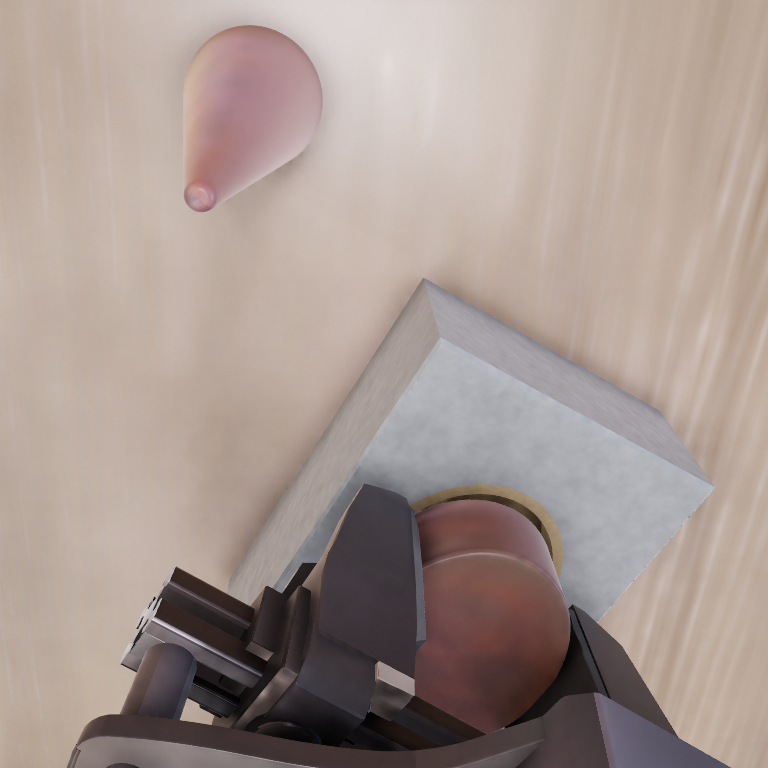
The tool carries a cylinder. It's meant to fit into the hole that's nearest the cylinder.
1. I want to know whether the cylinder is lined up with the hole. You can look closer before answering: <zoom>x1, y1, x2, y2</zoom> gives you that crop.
<zoom>190, 340, 570, 720</zoom>
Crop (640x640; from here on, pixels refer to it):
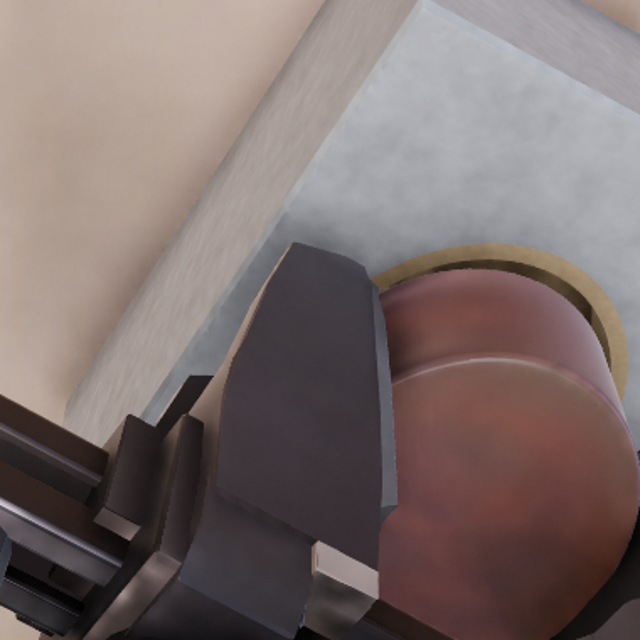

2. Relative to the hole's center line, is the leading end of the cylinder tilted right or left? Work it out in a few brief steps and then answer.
Leading end at [440, 425]
10 mm back along its center line: [448, 482]
If it were straight, that would be at [452, 488]
The difference has a component of 2.8 px left
At about 9.71 px/mm, that's 2.8 / 9.71 = 0.3 mm
Its tail end leans asin(0.3 / 10) = 2° that way, so its leading end points right
So: Right

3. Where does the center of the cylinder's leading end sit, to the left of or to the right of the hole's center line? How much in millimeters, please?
1.5 mm left

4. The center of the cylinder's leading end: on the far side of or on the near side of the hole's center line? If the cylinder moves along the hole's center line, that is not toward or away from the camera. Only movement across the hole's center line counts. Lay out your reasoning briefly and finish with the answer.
Leading end at [440, 425], hole at [449, 405]
Gap along the axis ≈ 11.6 mm
Pushed straight in, it lands at [428, 361]
Its miss has a component of 47.5 px to the near side
Scale that way ≈ 6.86 px/mm
Offset = 47.5 / 6.86 = 6.9 mm
So: Near side

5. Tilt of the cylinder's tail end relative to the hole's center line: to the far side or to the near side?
Near side
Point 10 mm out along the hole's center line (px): [461, 462]
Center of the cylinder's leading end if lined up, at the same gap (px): [463, 471]
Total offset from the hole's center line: 7.1 mm
